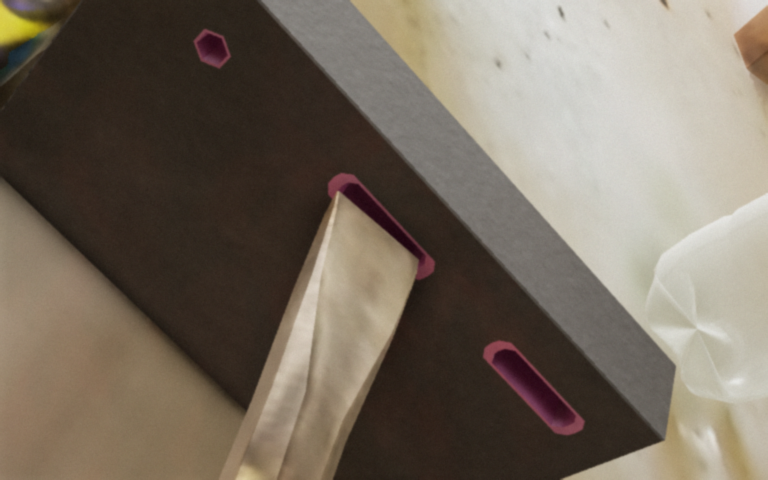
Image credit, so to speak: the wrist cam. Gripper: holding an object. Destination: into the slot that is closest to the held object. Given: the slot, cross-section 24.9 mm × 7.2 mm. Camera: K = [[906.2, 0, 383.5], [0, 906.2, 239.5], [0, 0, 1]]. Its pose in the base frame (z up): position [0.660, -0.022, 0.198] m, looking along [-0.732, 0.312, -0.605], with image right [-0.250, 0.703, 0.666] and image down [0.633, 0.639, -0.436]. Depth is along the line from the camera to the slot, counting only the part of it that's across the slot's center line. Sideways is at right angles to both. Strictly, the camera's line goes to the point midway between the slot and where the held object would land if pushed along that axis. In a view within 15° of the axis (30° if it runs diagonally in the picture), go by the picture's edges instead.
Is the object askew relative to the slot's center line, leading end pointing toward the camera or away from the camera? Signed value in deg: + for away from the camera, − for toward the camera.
-3
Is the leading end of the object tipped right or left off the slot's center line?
left
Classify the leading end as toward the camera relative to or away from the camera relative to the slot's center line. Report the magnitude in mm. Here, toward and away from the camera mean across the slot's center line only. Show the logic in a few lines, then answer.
Leading end at [378, 226], slot at [381, 227]
Gap along the axis ≈ 3.8 mm
Pushed straight in, it lands at [384, 217]
Its miss has a component of 10.6 px toward the camera
Scale that way ≈ 3.61 px/mm
Offset = 10.6 / 3.61 = 2.9 mm
Answer: toward, 2.9 mm
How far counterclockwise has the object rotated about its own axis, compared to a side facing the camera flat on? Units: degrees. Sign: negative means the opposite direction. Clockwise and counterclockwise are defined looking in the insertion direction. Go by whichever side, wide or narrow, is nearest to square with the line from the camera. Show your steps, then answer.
Across its leading end, its midline runs from [338, 192] to [417, 260]
Square to the camera, that would run from [328, 206] to [428, 246]
So it's rolled about 25° clockwise
Answer: -25
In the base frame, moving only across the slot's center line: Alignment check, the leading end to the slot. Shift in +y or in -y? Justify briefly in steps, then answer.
Move right ≈ 0.6 mm, along [0.13, 0.94, 0.31]
Move away from the camera ≈ 2.9 mm, along [0.04, 0.31, -0.95]
y: 0.6 × 0.94 + 2.9 × 0.31 = 1.5 mm
Answer: +y
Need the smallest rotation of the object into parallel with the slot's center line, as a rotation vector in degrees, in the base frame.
[0, 0, -8]
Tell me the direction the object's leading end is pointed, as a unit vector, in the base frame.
[-1.00, -0.01, 0.00]
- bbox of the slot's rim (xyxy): [337, 182, 425, 270]
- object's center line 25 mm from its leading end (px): [345, 308]
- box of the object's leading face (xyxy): [336, 190, 419, 261]
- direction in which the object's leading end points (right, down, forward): [0.25, -0.64, 0.73]
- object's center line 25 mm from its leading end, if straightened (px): [332, 296]
